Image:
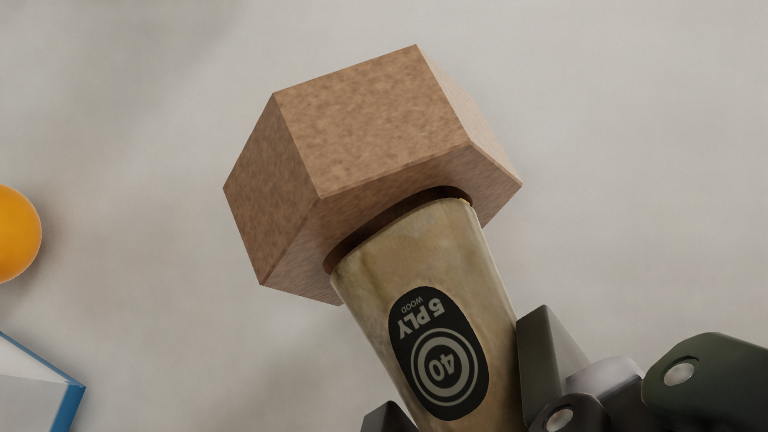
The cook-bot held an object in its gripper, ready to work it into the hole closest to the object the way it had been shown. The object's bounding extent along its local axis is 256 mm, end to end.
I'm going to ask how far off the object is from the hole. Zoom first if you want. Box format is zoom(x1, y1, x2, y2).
zoom(250, 42, 640, 432)
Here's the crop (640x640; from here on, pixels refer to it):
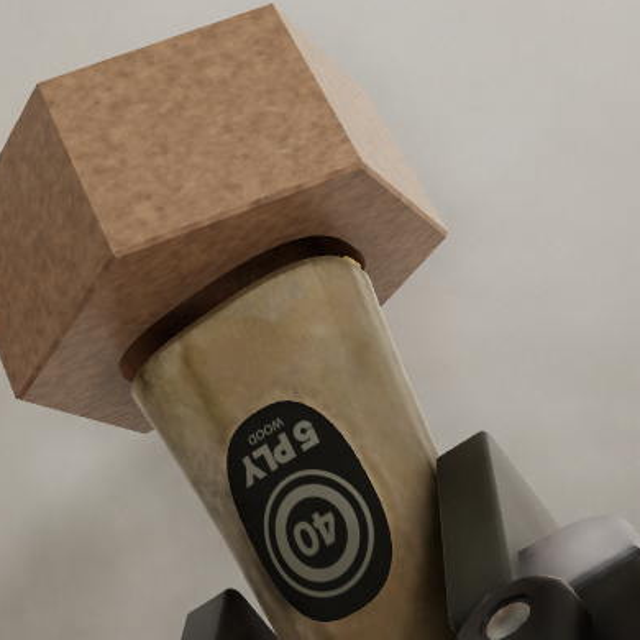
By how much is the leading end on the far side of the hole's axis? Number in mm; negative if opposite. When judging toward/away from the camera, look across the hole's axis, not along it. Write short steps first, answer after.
Leading end at [245, 326], hole at [240, 316]
Gap along the axis ≈ 3.0 mm
Pushed straight in, it lands at [236, 307]
Its miss has a component of 9.7 px towards the camera
Scale that way ≈ 3.13 px/mm
Offset = 9.7 / 3.13 = 3.1 mm
So: -3.1
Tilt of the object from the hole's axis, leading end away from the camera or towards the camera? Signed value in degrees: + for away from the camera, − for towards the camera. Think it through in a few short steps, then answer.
If it were straight, the object would be seen about 66° from end-on
It's seen about 68° from end-on
Its back end leans 68 - 66 = 2° away from the camera, so its leading end points towards the camera
So: -2
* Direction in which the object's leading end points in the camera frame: [-0.40, -0.82, 0.41]
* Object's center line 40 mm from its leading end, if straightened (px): [380, 604]
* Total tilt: 2°
